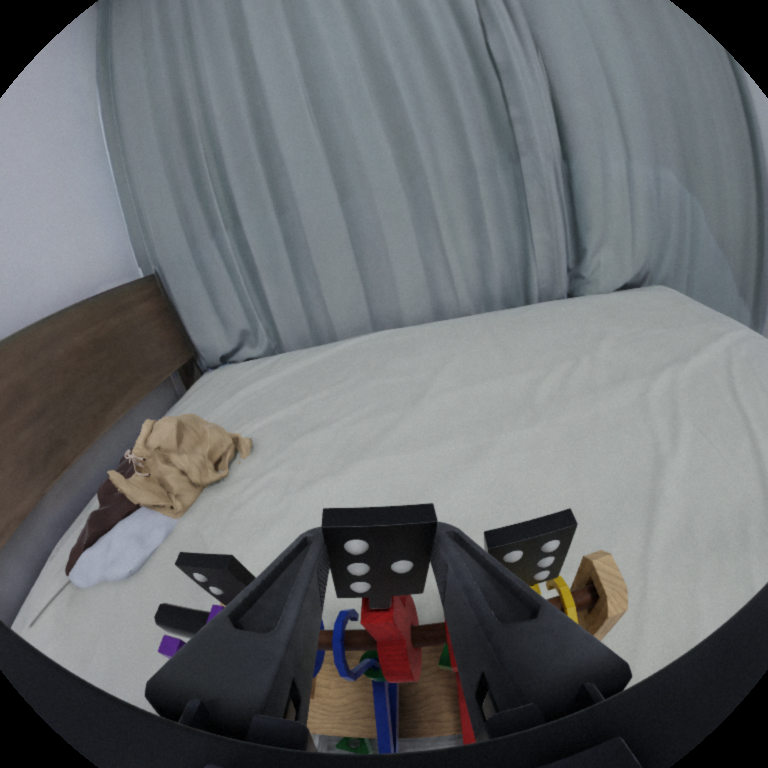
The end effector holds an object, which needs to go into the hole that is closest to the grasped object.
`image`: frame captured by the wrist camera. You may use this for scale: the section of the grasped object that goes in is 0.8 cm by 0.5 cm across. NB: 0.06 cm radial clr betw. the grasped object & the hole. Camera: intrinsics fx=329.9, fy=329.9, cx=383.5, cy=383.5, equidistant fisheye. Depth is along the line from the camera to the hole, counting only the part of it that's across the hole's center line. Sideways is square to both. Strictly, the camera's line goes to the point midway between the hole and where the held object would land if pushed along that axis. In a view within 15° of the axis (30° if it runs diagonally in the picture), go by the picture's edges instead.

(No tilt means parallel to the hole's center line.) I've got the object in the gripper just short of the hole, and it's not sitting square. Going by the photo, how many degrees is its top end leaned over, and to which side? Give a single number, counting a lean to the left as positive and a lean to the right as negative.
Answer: -12°
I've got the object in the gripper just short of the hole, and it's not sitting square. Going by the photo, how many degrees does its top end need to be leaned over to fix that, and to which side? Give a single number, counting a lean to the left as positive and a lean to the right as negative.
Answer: 12°
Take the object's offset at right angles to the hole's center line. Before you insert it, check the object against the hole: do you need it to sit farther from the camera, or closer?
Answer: Farther
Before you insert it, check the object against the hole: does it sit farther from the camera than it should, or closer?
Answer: Closer
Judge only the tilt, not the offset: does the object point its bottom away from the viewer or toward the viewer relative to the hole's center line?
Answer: Away
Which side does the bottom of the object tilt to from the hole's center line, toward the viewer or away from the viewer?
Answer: Away
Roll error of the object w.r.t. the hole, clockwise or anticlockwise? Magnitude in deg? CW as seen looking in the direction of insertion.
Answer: 5 degrees anticlockwise
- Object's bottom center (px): (379, 605)
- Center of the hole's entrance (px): (377, 604)
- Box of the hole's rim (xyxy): [365, 596, 388, 612]
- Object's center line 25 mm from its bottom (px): (379, 575)
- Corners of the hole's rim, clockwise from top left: (366, 598), (388, 596), (388, 610), (365, 612)
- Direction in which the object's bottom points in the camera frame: [-0.01, 0.89, 0.45]
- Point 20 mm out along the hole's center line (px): (363, 584)
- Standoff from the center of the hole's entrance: 11.6 mm
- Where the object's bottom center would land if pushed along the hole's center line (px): (387, 616)
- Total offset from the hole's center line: 7.5 mm
